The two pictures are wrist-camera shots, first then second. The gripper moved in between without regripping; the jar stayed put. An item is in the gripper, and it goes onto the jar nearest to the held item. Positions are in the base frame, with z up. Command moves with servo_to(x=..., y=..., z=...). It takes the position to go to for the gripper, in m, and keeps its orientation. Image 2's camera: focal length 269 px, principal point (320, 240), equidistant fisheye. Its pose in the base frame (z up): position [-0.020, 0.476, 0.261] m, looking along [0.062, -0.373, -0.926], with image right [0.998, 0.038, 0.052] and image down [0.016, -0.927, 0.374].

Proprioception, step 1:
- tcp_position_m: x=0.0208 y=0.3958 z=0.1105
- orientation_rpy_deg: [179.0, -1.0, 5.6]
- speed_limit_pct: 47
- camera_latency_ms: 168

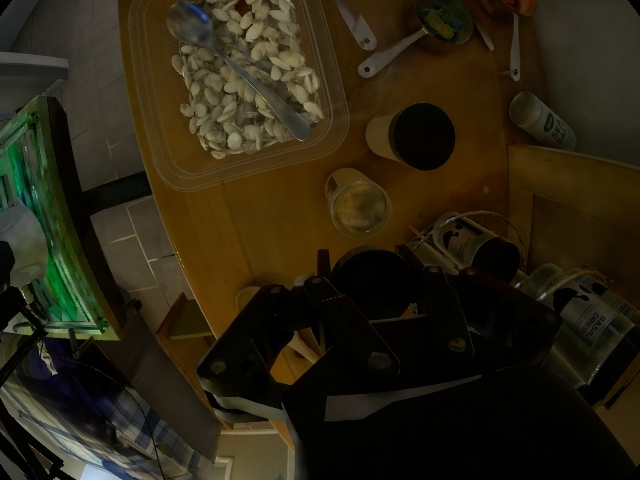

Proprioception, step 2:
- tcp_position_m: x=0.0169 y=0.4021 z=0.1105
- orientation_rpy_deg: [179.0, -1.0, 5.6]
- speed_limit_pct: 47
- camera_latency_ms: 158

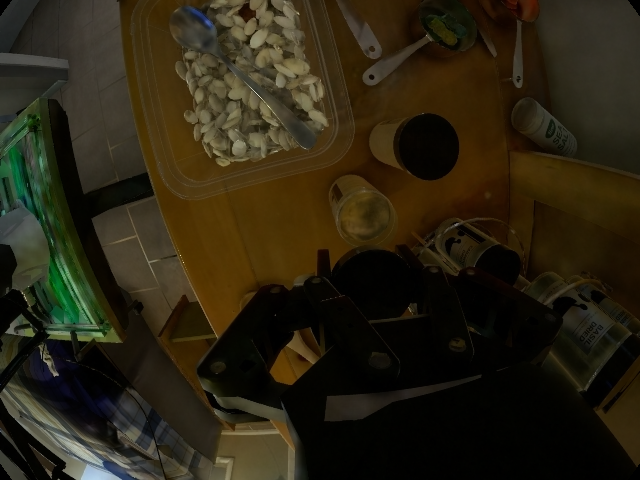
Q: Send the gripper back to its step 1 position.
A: servo_to(x=0.0208, y=0.3958, z=0.1105)
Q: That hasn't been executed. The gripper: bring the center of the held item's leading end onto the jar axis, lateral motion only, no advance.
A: servo_to(x=0.0242, y=0.4223, z=0.1105)
